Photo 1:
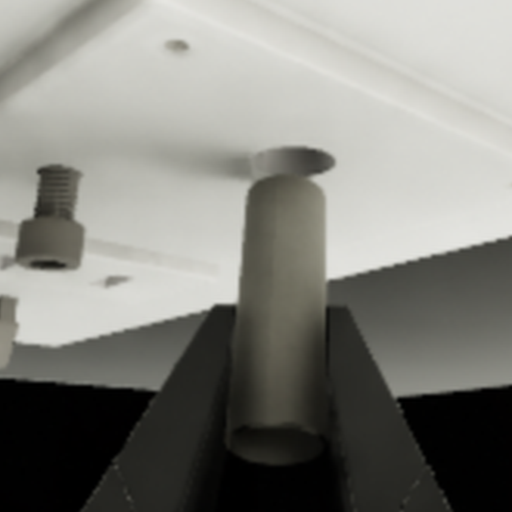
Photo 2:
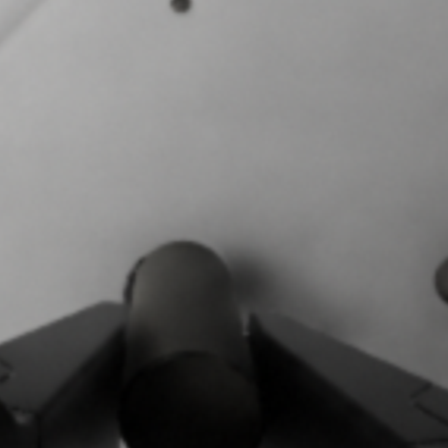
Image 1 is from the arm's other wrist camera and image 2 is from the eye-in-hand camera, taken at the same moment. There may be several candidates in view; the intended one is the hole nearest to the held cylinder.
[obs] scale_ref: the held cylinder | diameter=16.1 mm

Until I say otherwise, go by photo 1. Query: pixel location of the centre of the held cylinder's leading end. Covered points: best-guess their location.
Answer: x=286, y=197

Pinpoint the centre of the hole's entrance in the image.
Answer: x=292, y=163

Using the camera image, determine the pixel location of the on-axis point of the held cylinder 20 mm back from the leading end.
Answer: x=282, y=284

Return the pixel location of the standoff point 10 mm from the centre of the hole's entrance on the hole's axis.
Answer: x=292, y=210

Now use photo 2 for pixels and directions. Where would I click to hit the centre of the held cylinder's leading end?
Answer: x=182, y=286

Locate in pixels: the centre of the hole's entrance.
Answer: x=173, y=295

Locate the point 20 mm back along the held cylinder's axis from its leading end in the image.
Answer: x=185, y=327

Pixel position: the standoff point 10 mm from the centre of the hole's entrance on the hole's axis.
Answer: x=174, y=294

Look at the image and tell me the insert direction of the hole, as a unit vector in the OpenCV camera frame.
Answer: [0.09, 0.06, 0.99]

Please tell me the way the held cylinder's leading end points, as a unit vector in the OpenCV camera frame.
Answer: [0.09, -0.27, 0.96]

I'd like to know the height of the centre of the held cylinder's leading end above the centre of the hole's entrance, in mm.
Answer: 6.9

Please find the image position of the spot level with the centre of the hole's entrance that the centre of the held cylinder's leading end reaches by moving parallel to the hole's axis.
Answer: x=181, y=287

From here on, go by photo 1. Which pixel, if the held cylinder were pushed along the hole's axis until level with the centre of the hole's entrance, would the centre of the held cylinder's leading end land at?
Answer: x=286, y=165

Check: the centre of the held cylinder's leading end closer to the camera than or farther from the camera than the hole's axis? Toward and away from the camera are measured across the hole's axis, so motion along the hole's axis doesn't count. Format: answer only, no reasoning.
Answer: farther

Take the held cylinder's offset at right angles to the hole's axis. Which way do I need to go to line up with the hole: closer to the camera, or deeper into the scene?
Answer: Closer to the camera.

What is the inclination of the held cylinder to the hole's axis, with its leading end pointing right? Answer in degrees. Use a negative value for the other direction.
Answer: 1

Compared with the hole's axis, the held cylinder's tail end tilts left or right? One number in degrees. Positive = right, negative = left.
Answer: -1

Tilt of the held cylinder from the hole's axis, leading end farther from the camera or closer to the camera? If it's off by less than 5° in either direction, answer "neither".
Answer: farther

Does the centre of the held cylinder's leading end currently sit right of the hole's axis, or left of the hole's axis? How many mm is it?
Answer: 1.3 mm left

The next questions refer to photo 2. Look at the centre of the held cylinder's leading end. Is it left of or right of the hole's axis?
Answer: right

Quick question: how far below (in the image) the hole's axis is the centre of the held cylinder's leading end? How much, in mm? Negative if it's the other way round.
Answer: -1.5

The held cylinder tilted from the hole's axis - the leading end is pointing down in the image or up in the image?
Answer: up

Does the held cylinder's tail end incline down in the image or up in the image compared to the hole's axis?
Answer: down
